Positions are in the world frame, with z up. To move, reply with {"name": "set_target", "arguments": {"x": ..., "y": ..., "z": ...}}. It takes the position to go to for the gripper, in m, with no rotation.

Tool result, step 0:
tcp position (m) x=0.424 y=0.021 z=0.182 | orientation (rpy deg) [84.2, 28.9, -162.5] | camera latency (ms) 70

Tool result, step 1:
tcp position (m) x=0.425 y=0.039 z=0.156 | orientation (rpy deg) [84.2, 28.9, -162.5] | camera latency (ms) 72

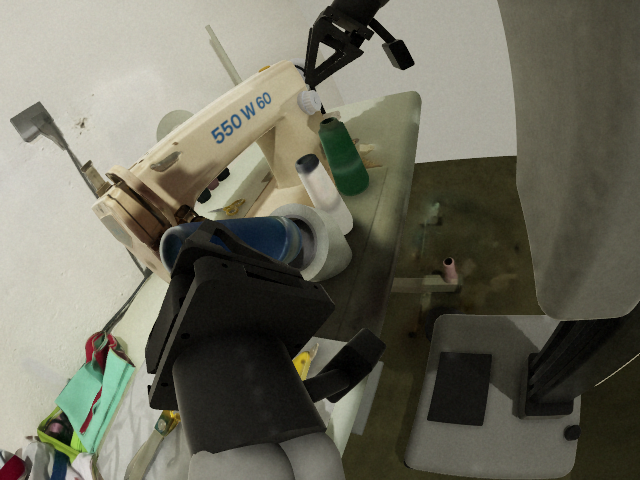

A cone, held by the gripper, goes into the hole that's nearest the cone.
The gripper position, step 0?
x=0.424 y=0.021 z=0.182

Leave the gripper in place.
{"name": "set_target", "arguments": {"x": 0.425, "y": 0.039, "z": 0.156}}
